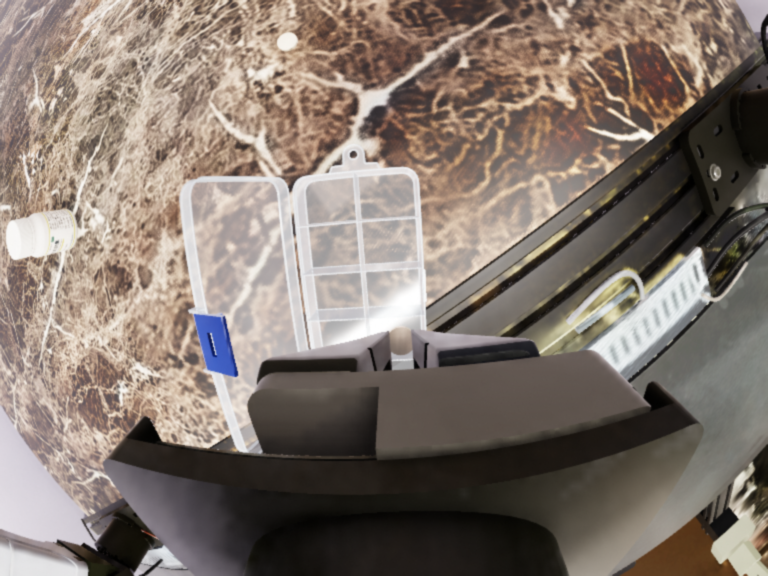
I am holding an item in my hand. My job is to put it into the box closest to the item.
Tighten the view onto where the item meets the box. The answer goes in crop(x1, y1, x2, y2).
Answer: crop(320, 230, 460, 370)
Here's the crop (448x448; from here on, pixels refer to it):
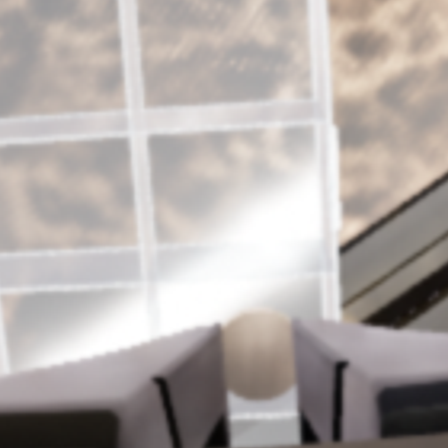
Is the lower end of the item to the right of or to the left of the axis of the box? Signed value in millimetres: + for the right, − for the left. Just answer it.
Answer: 3.0
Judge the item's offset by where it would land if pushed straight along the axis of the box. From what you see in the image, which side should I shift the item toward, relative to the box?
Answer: The left
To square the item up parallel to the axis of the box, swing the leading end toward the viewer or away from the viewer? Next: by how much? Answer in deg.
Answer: 7° toward
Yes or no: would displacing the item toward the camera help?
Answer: Yes
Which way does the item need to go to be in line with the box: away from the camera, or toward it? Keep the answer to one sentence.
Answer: It needs to go toward the camera.
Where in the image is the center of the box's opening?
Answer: (234, 204)
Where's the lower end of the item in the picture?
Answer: (258, 348)
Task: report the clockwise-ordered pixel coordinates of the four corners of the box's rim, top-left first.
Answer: (133, 135), (326, 123), (332, 270), (146, 281)
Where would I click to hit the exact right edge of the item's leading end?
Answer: (304, 347)
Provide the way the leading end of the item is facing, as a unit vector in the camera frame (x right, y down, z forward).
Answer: [0.01, -0.13, 0.99]
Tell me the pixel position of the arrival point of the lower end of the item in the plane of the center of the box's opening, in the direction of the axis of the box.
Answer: (254, 265)
